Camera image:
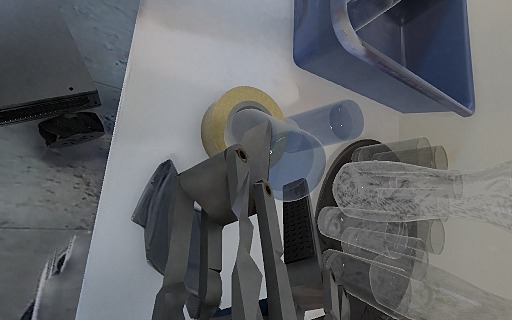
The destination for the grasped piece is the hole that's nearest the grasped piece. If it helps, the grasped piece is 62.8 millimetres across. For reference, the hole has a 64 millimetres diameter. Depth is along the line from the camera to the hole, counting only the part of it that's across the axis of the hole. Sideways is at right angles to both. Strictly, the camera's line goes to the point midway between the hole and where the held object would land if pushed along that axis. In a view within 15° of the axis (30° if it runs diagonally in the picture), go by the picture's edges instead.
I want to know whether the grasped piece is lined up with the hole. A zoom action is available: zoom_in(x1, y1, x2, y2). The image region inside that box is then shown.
zoom_in(140, 0, 360, 220)
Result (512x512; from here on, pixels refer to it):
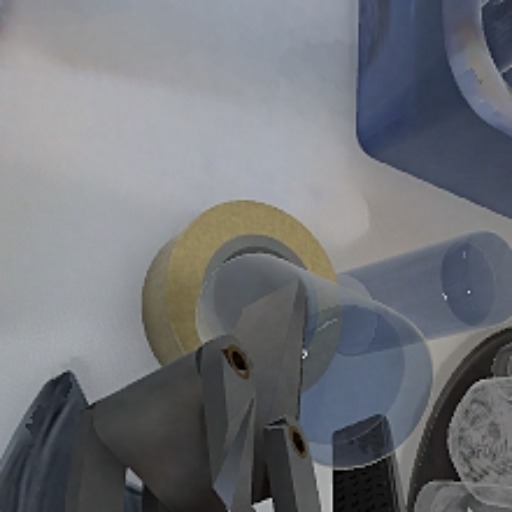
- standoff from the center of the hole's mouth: 17.7 mm
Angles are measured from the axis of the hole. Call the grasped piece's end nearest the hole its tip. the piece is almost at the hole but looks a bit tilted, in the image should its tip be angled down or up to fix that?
its tip should be angled down.
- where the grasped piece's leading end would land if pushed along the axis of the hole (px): (239, 320)
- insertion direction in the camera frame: [-0.53, 0.07, 0.84]
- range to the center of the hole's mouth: 28.6 cm
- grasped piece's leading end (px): (255, 314)
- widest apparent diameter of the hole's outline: 113 px
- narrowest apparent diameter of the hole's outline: 93 px
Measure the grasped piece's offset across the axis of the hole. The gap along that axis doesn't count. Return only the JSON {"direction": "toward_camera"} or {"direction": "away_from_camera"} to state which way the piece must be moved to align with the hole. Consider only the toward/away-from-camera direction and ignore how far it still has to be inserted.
{"direction": "away_from_camera"}
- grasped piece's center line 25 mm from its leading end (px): (269, 324)
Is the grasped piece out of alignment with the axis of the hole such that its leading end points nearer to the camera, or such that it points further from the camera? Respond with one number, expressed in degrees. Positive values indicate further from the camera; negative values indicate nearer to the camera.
21.3
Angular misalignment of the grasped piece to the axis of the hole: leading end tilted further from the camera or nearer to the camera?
further
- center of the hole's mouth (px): (264, 301)
